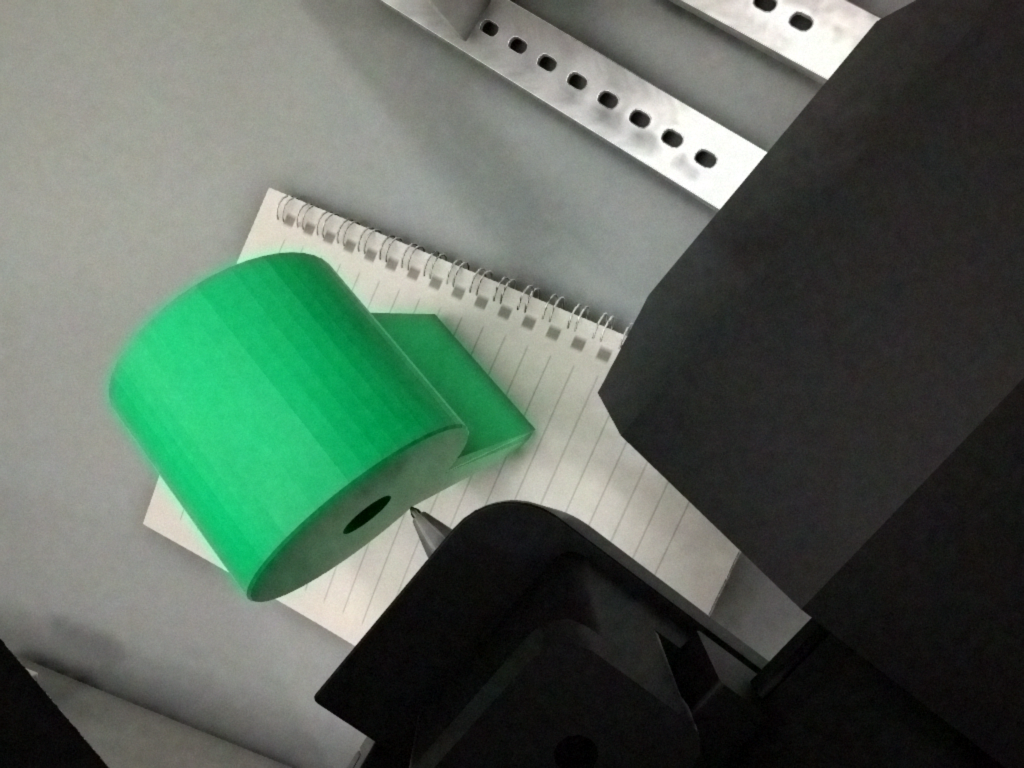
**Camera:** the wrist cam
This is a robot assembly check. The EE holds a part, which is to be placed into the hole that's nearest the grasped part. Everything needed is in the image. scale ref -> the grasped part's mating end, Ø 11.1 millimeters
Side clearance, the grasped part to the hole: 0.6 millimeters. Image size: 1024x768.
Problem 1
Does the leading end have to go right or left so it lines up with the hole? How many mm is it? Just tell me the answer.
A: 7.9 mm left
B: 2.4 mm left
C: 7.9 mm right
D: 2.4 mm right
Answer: A
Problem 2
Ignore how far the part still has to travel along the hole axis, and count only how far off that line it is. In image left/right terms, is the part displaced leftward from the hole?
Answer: No
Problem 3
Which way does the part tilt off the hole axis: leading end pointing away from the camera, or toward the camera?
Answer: Away
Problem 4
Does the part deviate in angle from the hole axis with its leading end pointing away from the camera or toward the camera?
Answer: Away
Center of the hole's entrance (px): [367, 514]
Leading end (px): [410, 507]
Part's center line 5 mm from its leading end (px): [425, 524]
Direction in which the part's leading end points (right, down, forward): [-0.65, -0.62, 0.44]
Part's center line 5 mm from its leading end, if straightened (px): [425, 525]
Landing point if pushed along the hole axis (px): [397, 490]
